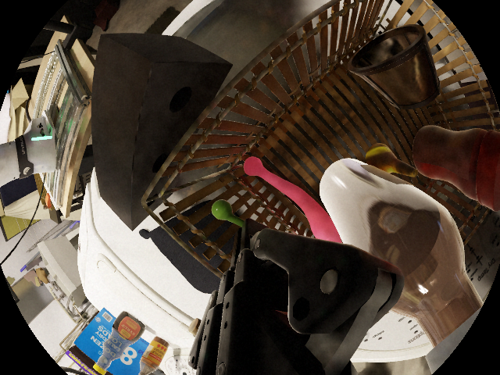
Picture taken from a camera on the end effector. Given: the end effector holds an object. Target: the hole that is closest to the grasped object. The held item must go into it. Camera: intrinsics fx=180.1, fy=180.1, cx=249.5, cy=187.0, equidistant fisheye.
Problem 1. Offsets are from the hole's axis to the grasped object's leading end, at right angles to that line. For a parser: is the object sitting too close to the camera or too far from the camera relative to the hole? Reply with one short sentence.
It is too close to the camera.
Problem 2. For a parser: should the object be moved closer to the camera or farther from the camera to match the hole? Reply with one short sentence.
It should be moved farther from the camera.
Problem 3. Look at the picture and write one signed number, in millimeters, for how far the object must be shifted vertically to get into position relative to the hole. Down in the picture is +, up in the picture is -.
+2.7 mm
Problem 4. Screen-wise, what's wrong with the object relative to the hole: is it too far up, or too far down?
It's too far up on the screen.
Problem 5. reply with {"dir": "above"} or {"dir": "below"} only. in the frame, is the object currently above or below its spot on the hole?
{"dir": "above"}
